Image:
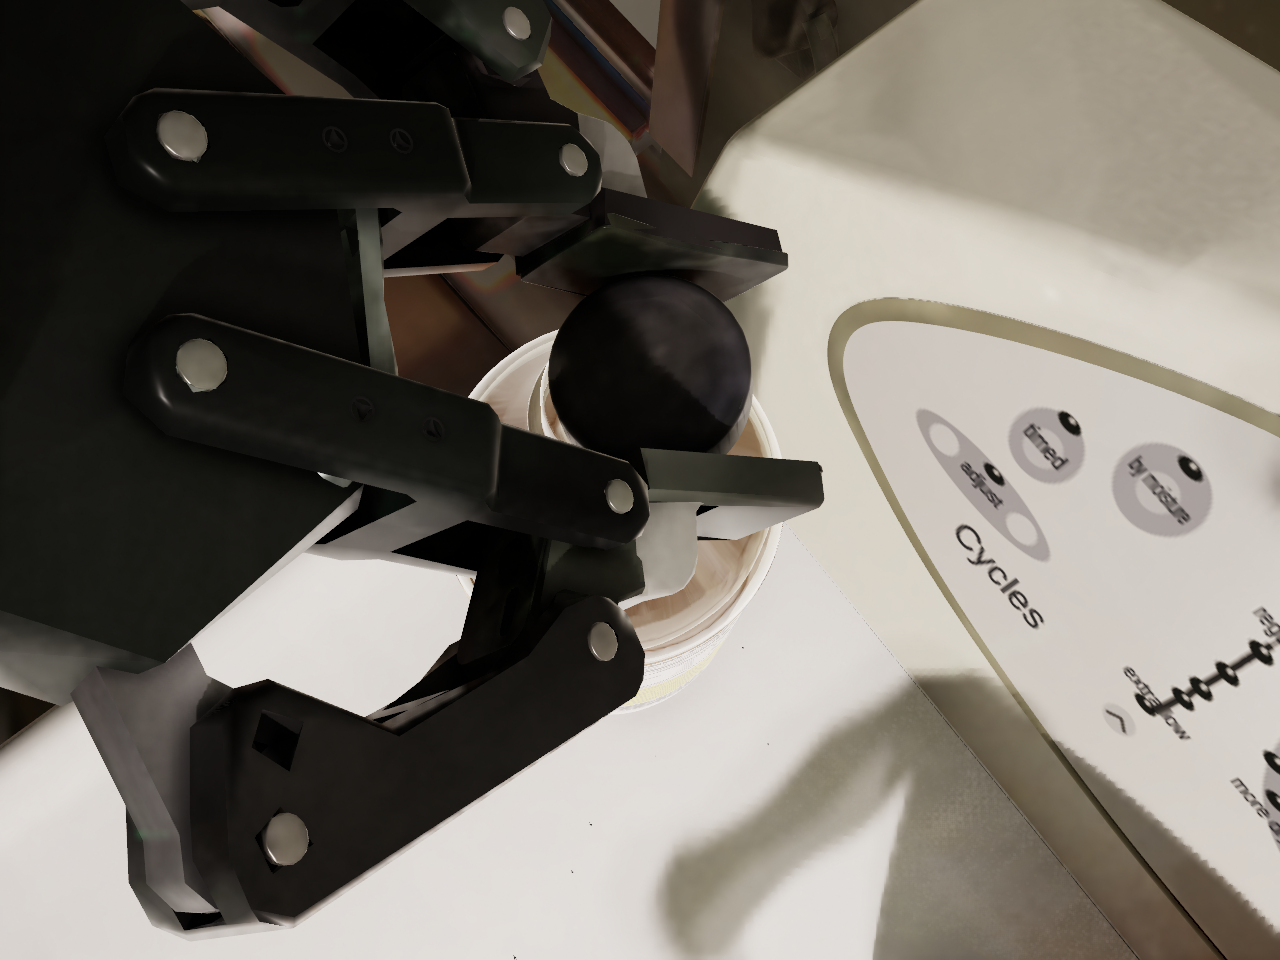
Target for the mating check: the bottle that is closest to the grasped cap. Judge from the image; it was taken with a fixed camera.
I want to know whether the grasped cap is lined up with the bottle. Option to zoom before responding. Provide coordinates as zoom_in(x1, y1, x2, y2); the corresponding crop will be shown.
zoom_in(390, 170, 830, 610)
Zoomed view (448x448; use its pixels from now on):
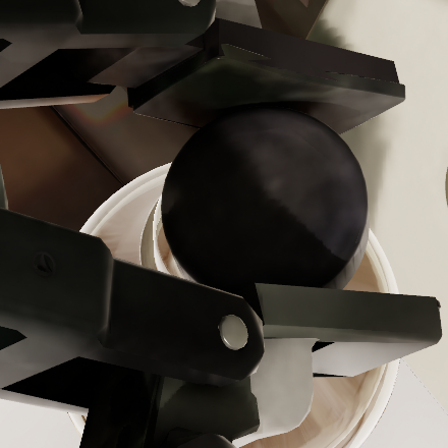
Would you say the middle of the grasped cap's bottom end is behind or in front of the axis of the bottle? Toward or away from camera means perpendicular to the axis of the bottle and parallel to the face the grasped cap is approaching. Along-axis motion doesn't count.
In front
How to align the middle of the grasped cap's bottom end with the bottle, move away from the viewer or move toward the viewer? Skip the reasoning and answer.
Away
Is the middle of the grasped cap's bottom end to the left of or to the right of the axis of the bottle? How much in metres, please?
0.0055 m right
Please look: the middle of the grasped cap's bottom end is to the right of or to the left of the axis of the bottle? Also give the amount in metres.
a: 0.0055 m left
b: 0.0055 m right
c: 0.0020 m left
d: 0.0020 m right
b
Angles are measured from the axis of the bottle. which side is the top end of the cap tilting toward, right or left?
left
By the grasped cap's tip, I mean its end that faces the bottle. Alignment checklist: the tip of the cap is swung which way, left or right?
right
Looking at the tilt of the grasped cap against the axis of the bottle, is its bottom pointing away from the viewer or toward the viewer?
Away
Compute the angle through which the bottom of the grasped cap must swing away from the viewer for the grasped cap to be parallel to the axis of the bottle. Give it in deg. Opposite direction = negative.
-3
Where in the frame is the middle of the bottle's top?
(232, 225)
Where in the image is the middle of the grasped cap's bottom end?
(268, 223)
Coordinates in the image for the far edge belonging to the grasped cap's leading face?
(277, 128)
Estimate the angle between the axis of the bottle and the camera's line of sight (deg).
18
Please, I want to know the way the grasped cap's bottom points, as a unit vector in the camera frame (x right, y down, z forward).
[0.07, 0.21, 0.97]
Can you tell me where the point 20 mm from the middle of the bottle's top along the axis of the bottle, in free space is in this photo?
(234, 181)
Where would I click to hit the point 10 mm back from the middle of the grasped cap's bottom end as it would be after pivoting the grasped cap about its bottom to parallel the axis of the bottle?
(271, 202)
